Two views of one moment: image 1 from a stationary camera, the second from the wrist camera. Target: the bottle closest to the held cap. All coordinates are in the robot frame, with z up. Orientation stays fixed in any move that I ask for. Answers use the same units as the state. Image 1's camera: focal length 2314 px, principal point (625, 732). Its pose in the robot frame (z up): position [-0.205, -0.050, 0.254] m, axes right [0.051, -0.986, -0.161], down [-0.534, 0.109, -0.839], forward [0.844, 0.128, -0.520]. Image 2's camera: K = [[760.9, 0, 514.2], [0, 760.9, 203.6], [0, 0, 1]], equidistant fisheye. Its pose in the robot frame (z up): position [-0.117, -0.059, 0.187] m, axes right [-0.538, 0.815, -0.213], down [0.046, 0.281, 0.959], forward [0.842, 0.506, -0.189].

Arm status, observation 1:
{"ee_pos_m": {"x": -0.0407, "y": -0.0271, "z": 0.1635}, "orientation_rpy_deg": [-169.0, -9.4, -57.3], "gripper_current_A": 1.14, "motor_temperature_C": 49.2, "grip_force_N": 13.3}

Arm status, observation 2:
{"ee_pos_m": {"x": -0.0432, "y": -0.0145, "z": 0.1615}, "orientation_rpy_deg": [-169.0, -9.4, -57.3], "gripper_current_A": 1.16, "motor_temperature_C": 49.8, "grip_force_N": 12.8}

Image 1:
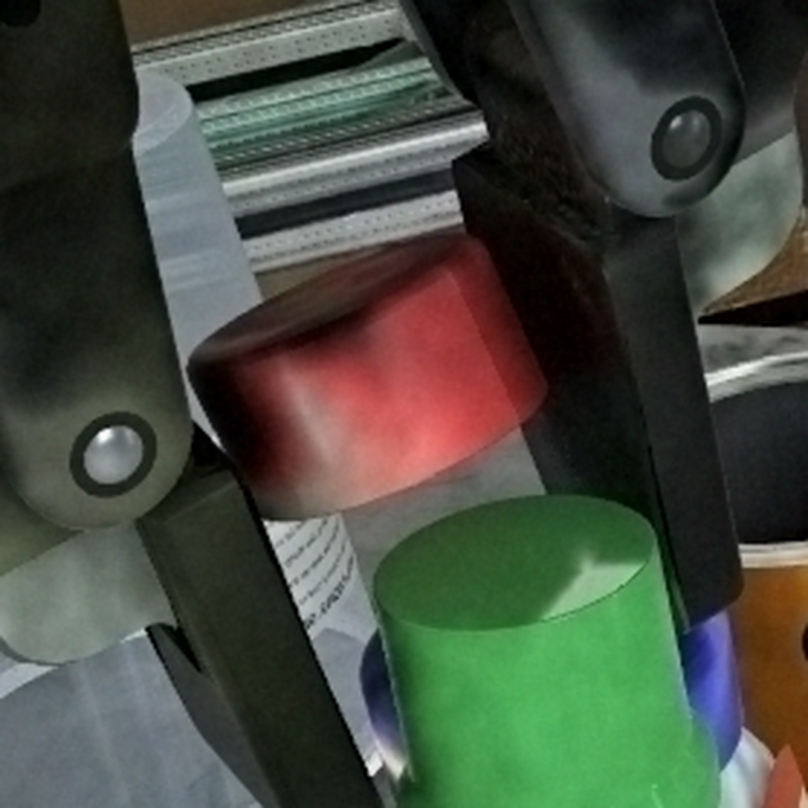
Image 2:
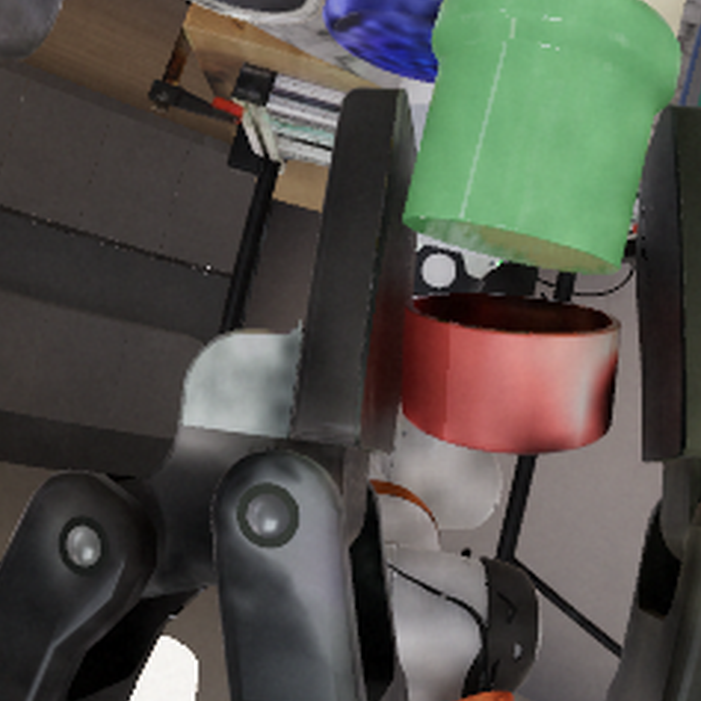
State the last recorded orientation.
[-169.0, -9.4, -57.3]
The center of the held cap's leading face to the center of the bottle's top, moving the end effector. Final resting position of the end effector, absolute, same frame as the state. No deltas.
{"x": -0.0538, "y": -0.0232, "z": 0.1565}
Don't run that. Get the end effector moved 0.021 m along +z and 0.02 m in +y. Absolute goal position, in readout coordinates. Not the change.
{"x": -0.0432, "y": 0.0055, "z": 0.1825}
